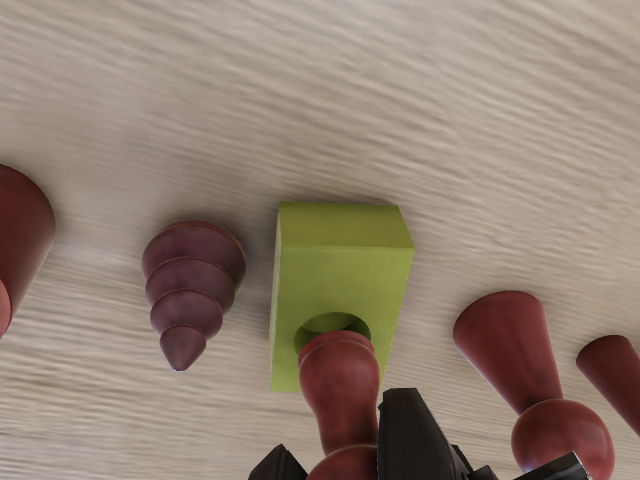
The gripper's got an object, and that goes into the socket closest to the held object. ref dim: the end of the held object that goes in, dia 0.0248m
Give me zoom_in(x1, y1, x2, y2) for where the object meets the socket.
zoom_in(160, 150, 490, 480)
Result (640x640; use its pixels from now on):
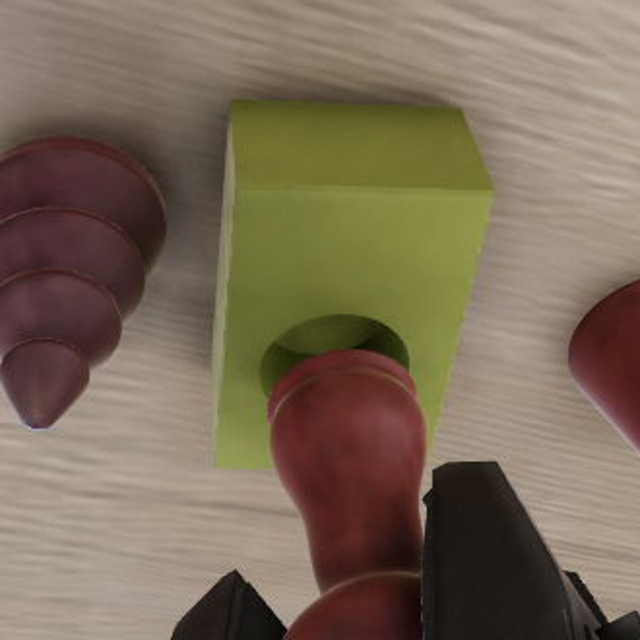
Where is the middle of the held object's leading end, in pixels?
(341, 401)
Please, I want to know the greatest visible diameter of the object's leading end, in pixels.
150 px
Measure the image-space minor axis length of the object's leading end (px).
106 px
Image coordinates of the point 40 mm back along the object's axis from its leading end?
(380, 622)
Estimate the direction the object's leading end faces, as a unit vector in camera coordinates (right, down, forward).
[-0.10, -0.55, 0.83]
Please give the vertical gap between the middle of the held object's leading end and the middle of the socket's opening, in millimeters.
12 mm
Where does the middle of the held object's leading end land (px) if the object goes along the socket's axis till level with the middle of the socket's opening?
(333, 351)
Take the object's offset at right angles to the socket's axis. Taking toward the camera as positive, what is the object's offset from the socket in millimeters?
5 mm
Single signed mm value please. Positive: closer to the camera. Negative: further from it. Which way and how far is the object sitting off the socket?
5
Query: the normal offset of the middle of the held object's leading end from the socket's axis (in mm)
5 mm
